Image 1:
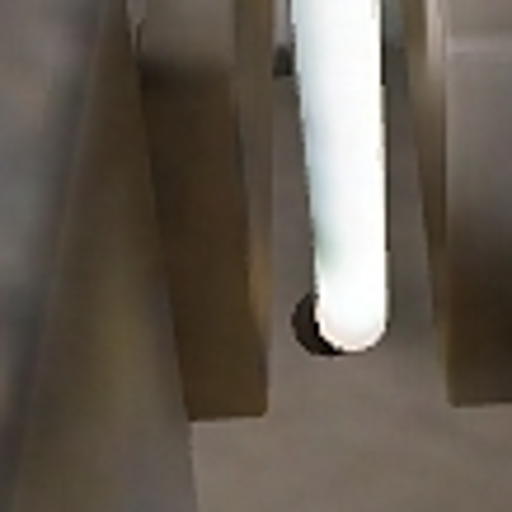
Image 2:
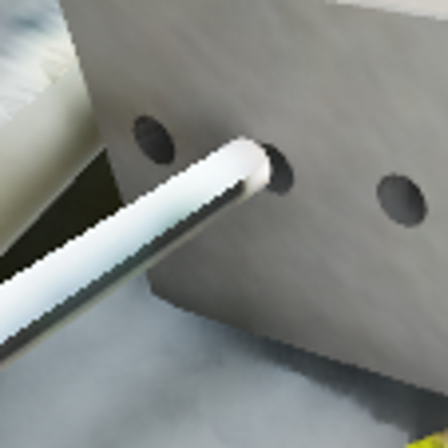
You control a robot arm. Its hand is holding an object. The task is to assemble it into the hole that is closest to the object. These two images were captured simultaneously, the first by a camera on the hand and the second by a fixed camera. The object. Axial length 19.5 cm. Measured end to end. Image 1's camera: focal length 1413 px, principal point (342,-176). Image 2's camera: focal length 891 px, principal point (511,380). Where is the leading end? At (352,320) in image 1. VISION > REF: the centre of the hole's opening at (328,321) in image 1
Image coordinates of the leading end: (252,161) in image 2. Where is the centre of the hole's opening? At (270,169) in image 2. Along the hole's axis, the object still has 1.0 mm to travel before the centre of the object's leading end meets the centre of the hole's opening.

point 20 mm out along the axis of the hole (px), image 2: (183,230)
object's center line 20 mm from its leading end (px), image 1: (346,225)
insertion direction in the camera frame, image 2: [0.43, -0.59, 0.69]
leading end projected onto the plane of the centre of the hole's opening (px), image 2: (256,158)
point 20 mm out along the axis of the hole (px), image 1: (324,221)
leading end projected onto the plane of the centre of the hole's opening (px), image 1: (352,324)
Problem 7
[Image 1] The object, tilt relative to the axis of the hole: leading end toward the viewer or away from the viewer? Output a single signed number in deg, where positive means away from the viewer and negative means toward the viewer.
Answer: 2
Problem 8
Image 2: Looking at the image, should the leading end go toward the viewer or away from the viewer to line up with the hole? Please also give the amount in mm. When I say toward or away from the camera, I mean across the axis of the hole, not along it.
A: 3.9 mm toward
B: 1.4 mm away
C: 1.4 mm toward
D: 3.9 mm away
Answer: C
